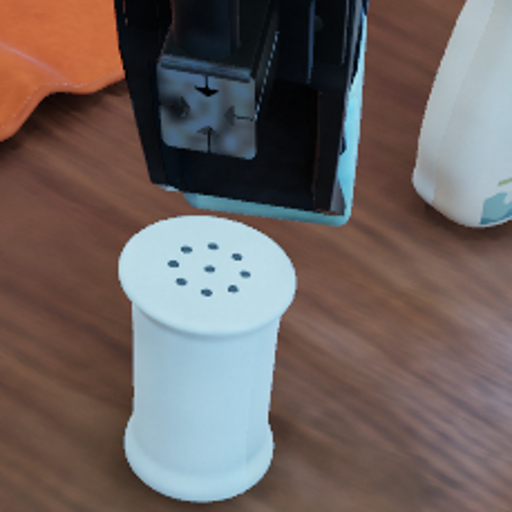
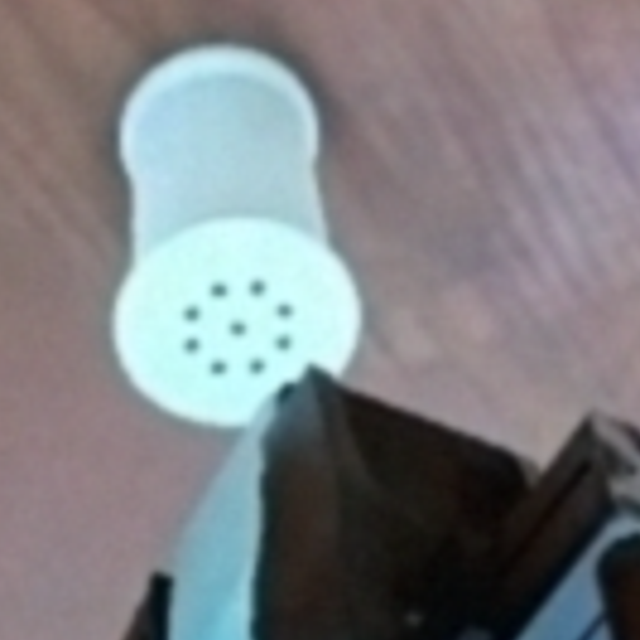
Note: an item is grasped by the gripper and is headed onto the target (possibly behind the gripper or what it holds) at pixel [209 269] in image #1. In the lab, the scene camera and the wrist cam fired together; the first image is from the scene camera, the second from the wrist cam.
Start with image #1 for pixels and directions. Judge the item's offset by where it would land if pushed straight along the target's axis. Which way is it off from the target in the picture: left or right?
Right
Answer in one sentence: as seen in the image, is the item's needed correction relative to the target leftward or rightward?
Its needed correction is leftward.
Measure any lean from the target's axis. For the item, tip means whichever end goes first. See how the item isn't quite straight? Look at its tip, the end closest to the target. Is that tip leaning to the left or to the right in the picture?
Right
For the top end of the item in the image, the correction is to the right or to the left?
right
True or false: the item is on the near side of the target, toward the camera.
True
